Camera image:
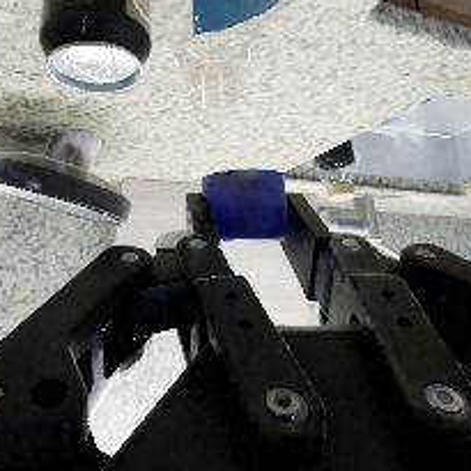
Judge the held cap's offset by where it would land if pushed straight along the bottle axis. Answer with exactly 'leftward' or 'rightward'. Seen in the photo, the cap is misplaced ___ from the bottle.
rightward
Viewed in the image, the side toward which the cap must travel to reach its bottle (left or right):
Left
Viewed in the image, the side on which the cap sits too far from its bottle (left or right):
Right
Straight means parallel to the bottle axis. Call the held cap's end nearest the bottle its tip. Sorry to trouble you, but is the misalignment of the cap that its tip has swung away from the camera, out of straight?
No
